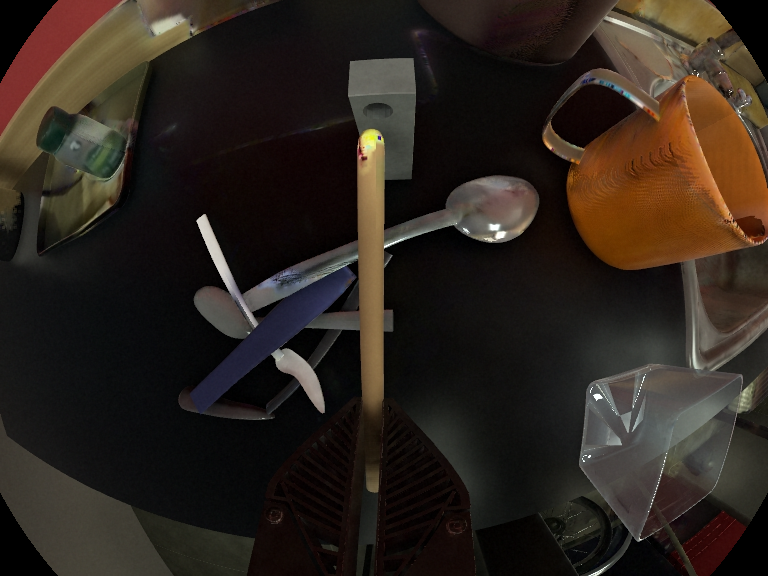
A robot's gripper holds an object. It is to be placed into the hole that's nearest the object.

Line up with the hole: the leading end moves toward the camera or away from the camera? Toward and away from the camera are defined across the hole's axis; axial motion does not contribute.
Toward
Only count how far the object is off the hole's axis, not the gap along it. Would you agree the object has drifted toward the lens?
No
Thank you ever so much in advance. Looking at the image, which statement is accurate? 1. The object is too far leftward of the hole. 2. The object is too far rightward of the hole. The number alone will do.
1
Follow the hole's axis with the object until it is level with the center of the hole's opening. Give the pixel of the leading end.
x=371, y=118
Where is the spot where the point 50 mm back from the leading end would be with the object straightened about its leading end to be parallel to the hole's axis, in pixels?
x=371, y=267
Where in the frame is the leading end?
x=371, y=130
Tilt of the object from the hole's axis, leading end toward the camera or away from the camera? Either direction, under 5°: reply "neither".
neither
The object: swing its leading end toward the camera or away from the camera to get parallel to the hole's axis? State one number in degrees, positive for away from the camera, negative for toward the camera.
3
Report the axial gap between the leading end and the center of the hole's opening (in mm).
5 mm
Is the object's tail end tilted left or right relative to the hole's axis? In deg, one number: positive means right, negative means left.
0
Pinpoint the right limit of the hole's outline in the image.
x=393, y=111
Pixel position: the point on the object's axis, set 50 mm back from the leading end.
x=371, y=267
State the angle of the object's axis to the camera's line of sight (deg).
62°
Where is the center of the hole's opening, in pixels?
x=377, y=111
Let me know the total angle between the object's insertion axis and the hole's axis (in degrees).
3°
